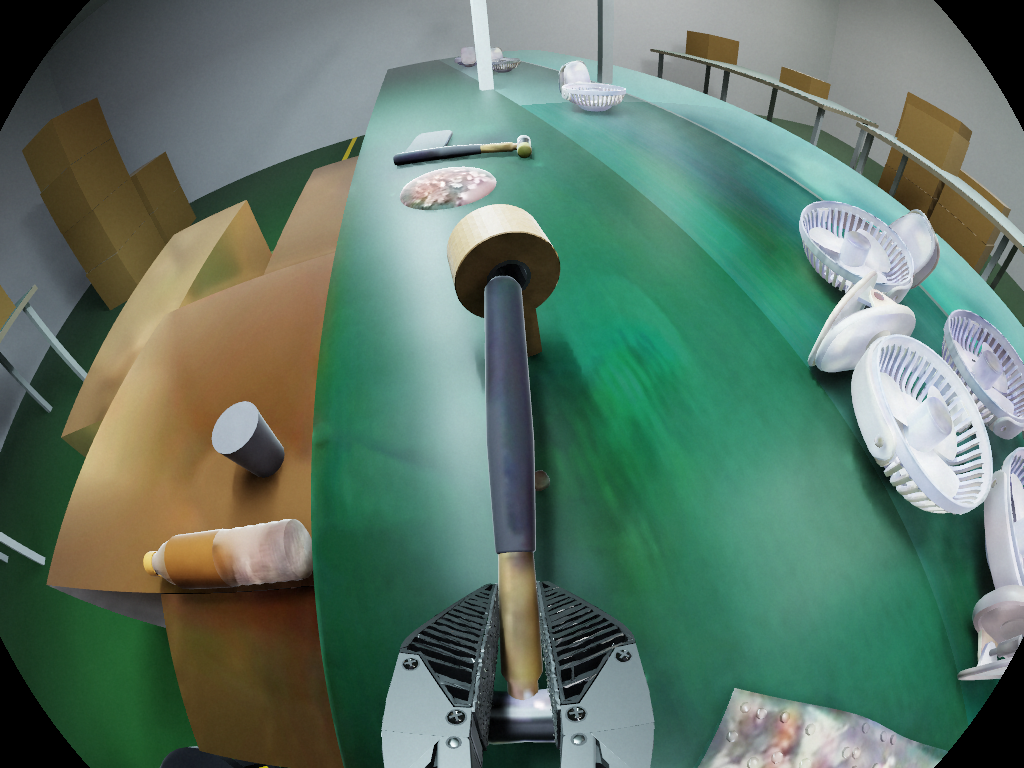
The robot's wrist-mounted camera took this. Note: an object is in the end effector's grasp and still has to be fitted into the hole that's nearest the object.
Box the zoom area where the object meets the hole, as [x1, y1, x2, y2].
[430, 230, 610, 410]
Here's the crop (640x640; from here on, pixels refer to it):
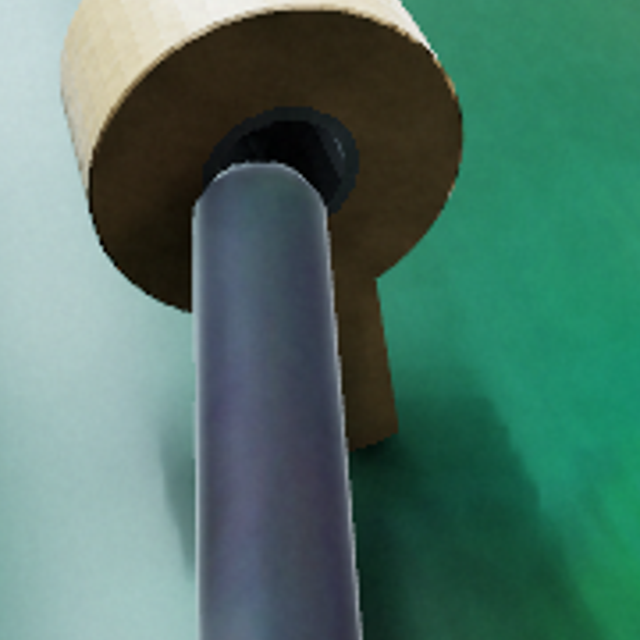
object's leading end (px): (258, 199)
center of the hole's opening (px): (281, 175)
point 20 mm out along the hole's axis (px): (312, 247)
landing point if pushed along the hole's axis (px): (251, 181)
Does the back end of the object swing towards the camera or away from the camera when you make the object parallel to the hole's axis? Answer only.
towards
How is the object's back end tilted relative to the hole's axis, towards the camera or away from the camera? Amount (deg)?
5 degrees away
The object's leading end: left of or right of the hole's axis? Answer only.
left
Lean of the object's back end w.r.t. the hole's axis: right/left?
left
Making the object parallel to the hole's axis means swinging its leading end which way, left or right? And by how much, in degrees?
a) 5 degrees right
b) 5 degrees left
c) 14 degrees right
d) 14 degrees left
d
